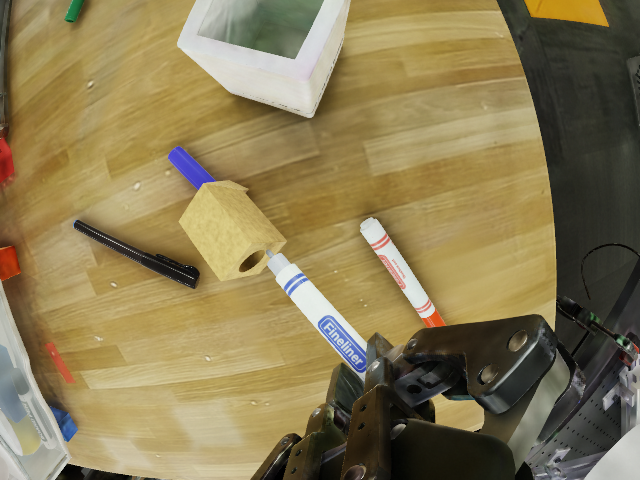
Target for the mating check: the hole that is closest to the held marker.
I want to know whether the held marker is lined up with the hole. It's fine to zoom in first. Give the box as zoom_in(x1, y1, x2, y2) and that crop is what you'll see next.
zoom_in(210, 210, 320, 320)
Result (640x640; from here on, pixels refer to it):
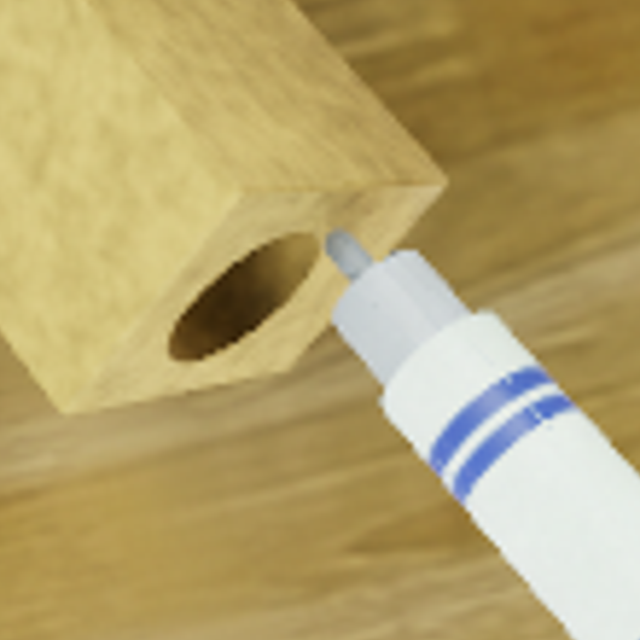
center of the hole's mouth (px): (244, 298)
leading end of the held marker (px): (330, 233)
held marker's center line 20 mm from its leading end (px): (453, 379)
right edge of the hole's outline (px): (318, 236)
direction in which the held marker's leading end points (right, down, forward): [-0.65, -0.68, 0.33]
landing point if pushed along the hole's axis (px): (324, 226)
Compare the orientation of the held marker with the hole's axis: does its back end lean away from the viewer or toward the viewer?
toward
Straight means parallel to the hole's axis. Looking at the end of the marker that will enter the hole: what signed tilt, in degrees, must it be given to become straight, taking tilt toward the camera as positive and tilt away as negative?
5°
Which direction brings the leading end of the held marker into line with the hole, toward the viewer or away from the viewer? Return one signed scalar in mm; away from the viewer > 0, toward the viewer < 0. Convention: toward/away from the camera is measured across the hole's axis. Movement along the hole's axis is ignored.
1.0
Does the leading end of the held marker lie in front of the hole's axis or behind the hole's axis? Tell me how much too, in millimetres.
1.0 mm in front
